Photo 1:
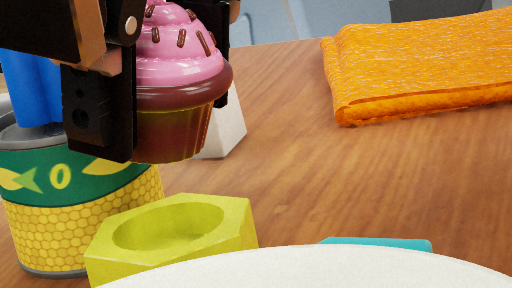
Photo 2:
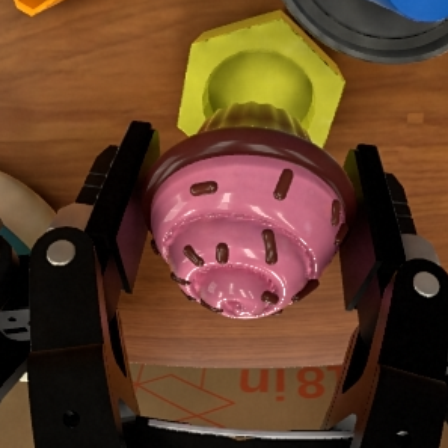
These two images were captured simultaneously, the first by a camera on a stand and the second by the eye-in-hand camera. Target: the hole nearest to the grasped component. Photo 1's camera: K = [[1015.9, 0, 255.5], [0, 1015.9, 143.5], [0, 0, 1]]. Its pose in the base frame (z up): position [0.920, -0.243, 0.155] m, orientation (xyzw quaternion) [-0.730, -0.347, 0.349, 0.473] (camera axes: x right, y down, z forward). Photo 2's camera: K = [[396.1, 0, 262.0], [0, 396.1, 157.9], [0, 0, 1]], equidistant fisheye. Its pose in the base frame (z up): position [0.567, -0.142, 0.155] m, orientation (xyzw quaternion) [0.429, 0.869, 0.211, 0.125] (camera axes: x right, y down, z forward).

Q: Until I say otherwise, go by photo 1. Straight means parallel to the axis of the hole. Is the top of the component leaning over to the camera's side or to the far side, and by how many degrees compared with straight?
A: To the camera's side, 6 degrees.
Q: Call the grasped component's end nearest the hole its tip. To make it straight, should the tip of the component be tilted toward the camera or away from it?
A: The tip should be tilted 6° toward the camera.
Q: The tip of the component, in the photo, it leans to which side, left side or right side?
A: left
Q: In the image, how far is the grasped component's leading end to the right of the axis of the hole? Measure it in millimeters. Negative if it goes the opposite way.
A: 1.8
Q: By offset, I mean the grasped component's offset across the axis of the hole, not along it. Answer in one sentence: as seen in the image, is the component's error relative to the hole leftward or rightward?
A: Its error is rightward.
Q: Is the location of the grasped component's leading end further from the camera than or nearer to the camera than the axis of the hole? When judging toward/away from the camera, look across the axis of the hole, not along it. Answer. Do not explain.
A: Nearer
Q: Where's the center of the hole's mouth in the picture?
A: (168, 225)
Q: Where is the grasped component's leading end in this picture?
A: (155, 146)
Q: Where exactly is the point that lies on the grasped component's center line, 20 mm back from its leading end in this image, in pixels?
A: (154, 90)
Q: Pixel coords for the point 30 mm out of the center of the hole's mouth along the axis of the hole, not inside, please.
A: (149, 145)
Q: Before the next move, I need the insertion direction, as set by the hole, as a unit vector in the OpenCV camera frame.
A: [0.18, 0.93, 0.31]
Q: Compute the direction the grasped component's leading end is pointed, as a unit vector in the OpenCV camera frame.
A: [-0.03, 0.92, 0.38]
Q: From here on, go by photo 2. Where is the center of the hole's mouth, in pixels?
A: (258, 104)
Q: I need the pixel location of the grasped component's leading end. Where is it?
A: (253, 148)
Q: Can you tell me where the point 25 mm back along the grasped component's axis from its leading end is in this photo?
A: (248, 214)
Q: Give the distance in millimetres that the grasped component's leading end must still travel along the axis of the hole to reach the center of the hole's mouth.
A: 29.8 mm
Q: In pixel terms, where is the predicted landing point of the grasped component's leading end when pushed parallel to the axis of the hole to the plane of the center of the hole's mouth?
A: (258, 110)
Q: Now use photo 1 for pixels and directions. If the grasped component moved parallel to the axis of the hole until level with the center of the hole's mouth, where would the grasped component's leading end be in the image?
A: (173, 225)
